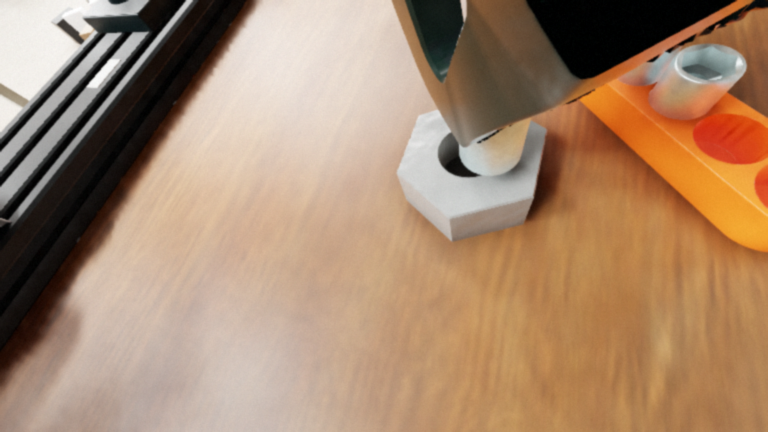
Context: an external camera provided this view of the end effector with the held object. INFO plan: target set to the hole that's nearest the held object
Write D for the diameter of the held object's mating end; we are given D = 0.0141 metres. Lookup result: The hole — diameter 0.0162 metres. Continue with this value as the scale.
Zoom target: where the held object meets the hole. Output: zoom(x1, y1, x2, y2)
zoom(390, 80, 600, 290)
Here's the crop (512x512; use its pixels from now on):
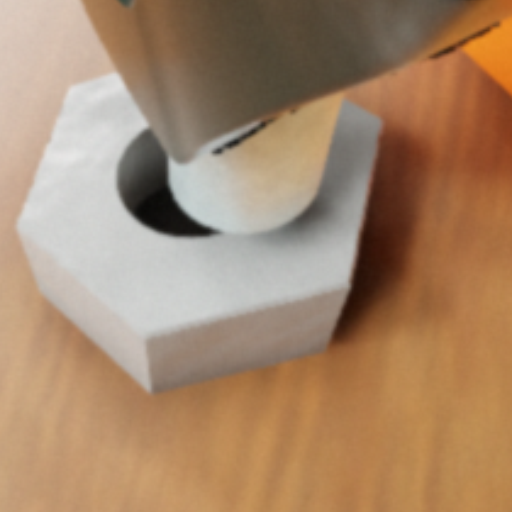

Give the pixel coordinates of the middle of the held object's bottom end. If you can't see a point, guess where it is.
[242, 174]

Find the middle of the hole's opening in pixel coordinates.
[193, 172]

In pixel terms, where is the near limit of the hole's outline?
[189, 238]

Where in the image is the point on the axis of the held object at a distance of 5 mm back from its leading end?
[247, 141]

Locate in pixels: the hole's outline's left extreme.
[116, 173]

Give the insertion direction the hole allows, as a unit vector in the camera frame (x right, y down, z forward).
[0.24, 0.42, 0.87]

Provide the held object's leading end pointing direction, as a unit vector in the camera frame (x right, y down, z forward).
[0.22, 0.41, 0.89]

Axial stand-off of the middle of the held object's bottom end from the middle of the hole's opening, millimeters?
4.7 mm

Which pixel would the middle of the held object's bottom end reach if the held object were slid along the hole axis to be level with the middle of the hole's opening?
[239, 202]

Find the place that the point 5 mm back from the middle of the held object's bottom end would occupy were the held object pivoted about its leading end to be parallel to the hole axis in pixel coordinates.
[246, 141]

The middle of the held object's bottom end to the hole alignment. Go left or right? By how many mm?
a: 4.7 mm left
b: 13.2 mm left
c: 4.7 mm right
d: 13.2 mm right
a

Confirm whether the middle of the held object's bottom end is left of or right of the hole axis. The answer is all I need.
Right

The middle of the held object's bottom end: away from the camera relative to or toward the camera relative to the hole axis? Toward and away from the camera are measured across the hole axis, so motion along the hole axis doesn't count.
Toward

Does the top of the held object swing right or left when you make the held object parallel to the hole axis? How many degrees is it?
1.1° left
